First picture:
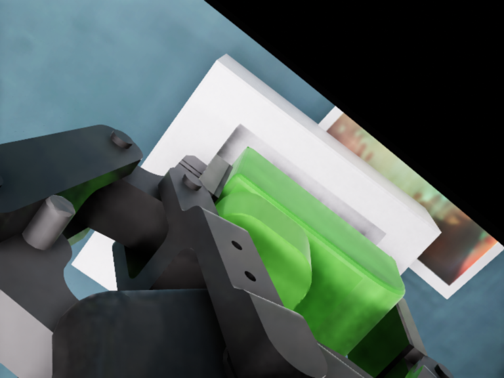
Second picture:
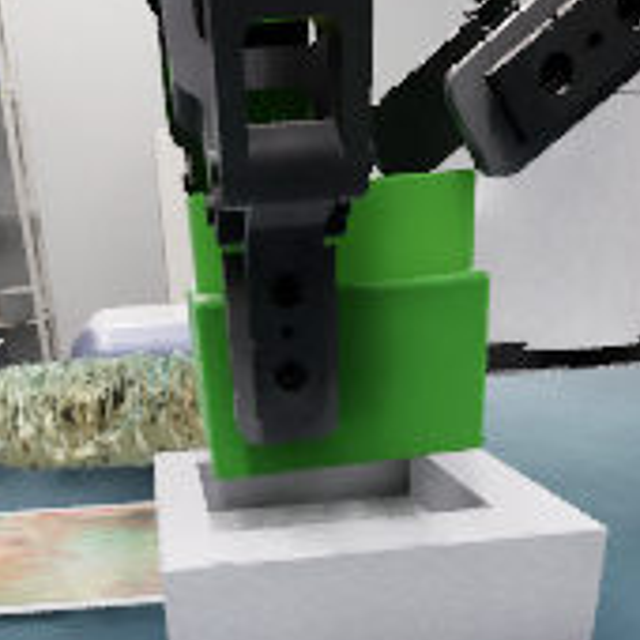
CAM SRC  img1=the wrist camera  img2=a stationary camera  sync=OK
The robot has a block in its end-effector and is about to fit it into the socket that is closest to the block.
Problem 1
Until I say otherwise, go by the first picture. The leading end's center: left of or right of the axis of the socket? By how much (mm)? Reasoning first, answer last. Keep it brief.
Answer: Leading end at [264, 270], socket at [258, 247]
Gap along the axis ≈ 12.4 mm
Pushed straight in, it lands at [266, 255]
Its miss has a component of 8.8 px right
Scale that way ≈ 2.72 px/mm
Offset = 8.8 / 2.72 = 3.2 mm
Answer: right, 3.2 mm

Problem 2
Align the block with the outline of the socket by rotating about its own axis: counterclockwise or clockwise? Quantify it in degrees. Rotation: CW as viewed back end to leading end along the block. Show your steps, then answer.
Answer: Across its leading end, its midline runs from [191, 215] to [334, 322]
Matched to the socket, that would run from [191, 216] to [335, 321]
So it's rolled about 1° clockwise
Answer: counterclockwise, 1°

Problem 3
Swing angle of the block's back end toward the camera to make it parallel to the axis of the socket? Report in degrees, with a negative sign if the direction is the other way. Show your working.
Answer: Leading end at [264, 270]
10 mm back along its center line: [263, 282]
If it were straight, that would be at [263, 283]
The difference has a component of 1.3 px toward the camera
At about 2.72 px/mm, that's 1.3 / 2.72 = 0.5 mm
Its back end leans asin(0.5 / 10) = 3° that way, so its leading end points away from the camera
Answer: -3

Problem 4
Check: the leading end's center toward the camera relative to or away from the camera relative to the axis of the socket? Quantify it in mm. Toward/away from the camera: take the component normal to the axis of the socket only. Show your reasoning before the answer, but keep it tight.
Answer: The first picture: leading end at [264, 270], socket at [258, 247]
The second picture: leading end at [325, 431], socket at [326, 482]
Let g be the gap along the axis, d the offset away from the first picture's camera, and s the offset to the right in the first picture
s ≈ 3.2 mm
In the first picture it looks 7.6 mm out along the axis: 0.41 g + 0.91 d - 0.02 s = 7.6
In the second picture it looks 13.1 mm out along the axis: 0.96 g + 0.18 d + 0.2 s = 13.1
Solving: g = 12.5 mm, d = 2.8 mm
Answer: away, 2.8 mm
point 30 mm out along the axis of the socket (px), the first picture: [252, 286]
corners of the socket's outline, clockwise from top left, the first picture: [239, 122], [387, 234], [274, 355], [136, 259]
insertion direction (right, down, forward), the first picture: [0.07, -0.31, 0.95]
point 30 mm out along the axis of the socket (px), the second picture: [325, 363]
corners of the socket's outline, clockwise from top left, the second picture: [195, 461], [411, 444], [494, 507], [212, 533]
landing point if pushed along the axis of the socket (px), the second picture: [326, 477]

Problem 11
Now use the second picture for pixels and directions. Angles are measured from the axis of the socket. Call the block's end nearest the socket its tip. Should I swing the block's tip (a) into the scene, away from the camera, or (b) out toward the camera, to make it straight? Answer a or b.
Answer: b
